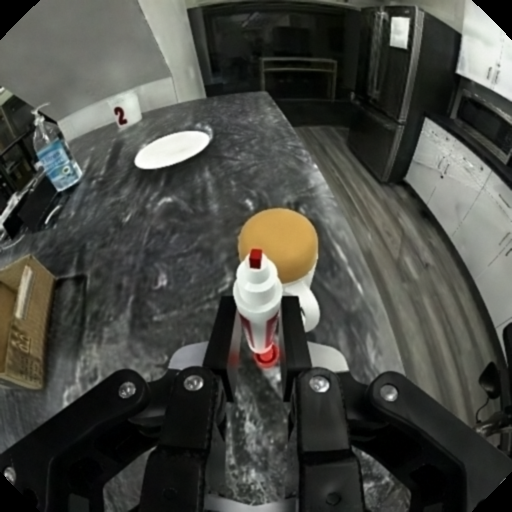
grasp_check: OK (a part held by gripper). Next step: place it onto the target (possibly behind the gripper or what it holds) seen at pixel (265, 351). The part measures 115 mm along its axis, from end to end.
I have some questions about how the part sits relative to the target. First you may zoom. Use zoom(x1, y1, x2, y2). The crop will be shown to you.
zoom(190, 300, 290, 400)
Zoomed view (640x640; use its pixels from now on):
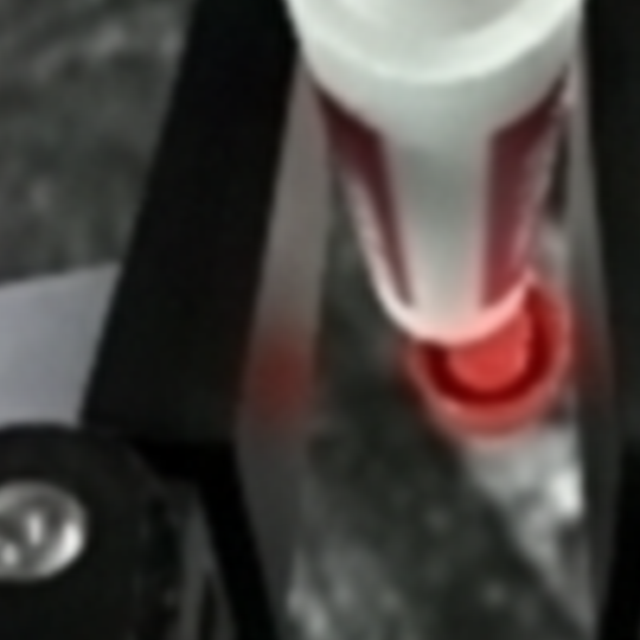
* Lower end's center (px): (451, 270)
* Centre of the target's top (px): (484, 327)
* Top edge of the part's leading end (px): (451, 197)
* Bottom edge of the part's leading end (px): (452, 344)
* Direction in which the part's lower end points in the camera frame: [0.03, 0.54, 0.84]
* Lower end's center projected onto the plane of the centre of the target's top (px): (452, 275)
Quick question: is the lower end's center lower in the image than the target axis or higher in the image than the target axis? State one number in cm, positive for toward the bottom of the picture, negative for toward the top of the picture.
-0.6
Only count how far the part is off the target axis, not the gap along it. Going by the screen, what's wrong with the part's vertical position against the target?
It's high
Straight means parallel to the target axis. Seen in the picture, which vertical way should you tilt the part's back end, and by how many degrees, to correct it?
Up, 4.3°
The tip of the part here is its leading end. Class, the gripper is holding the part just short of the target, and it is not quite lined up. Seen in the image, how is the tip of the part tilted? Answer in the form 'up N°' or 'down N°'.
up 4.3°
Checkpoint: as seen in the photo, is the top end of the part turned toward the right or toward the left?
right
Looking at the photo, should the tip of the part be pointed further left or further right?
It should be pointed further right.
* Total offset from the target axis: 0.7 cm
